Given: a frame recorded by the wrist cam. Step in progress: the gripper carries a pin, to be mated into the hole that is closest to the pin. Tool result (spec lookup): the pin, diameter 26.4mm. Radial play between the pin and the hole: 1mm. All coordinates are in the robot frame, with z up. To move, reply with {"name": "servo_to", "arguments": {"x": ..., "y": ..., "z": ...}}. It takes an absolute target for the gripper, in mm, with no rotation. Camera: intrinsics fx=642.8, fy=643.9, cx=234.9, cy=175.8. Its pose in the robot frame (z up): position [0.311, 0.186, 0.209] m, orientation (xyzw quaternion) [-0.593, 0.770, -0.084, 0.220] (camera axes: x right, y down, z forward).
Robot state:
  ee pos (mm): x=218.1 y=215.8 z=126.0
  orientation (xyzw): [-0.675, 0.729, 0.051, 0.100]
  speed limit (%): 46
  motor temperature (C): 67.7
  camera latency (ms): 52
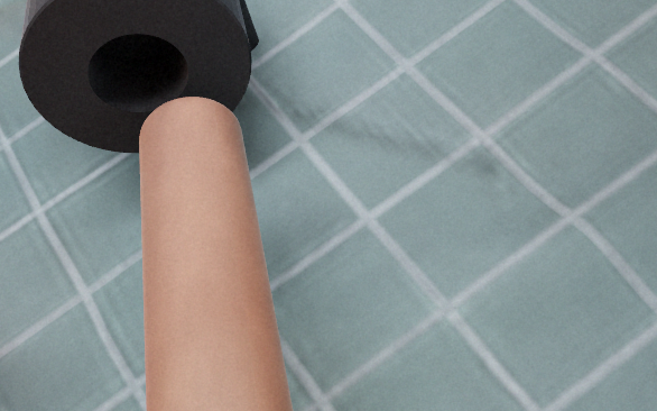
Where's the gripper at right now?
x=218.1 y=215.8 z=126.0

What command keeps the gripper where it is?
{"name": "servo_to", "arguments": {"x": 218.1, "y": 215.8, "z": 126.0}}

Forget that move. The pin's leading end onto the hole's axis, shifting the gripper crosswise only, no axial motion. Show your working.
Now at x=218.1 y=215.8 z=126.0
Move by x=0.8 y=12.2 z=2.9
x: 218.1 + 0.8 = 218.9
y: 215.8 + 12.2 = 228.0
z: 126.0 + 2.9 = 128.9
Final answer: {"name": "servo_to", "arguments": {"x": 218.9, "y": 228.0, "z": 128.9}}
